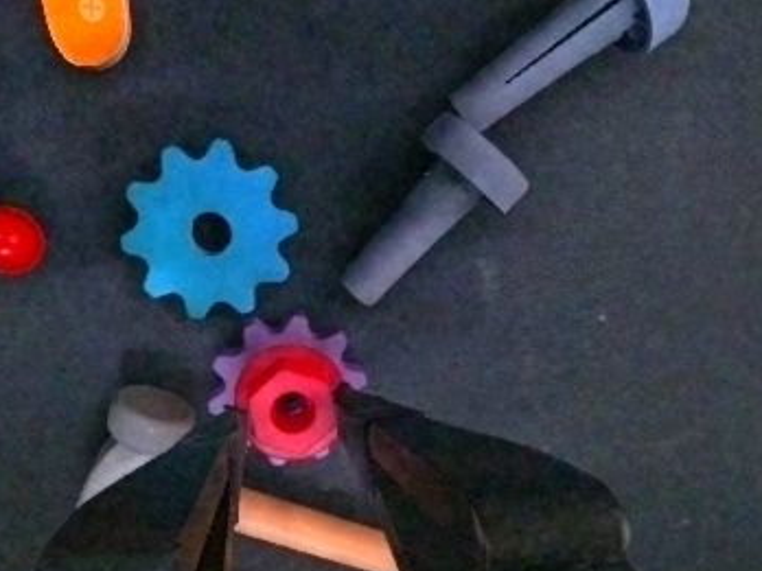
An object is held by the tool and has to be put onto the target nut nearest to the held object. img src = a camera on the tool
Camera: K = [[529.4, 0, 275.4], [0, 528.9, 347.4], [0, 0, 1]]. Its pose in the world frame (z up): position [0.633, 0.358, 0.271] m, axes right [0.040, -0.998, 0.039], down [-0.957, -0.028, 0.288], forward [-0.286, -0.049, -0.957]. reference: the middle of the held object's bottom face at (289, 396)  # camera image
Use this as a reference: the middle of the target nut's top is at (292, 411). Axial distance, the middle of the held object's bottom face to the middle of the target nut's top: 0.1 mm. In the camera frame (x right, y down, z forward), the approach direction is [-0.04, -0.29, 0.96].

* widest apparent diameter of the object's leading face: 111 px
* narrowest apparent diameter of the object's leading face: 103 px
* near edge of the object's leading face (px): (280, 343)
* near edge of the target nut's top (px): (283, 359)
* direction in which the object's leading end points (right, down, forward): [-0.04, -0.29, 0.96]
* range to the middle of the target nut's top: 16.7 cm
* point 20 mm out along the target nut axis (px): (297, 440)
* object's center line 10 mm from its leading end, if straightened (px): (291, 409)
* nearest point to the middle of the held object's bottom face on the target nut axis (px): (292, 411)
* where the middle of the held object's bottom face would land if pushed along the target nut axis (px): (289, 396)
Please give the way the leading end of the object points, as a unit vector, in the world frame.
[0.00, 0.00, -1.00]
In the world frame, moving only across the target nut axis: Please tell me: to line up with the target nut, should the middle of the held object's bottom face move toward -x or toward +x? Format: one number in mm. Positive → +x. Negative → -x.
-5.1
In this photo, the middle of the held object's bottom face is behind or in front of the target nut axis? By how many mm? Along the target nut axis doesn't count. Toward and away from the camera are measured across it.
5.2 mm in front
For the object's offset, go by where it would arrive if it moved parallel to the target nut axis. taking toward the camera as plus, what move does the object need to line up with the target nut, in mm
-5.2 mm
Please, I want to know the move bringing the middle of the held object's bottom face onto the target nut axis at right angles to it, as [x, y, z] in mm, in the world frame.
[-5.1, -1.1, 0.0]
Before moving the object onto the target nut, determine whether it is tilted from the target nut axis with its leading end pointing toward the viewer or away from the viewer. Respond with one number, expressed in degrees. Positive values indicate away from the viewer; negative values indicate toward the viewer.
0
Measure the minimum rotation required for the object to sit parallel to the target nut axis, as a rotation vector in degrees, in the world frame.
[0, 0, 0]
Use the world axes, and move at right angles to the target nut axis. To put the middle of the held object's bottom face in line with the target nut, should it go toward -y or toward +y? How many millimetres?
1.1 mm -y
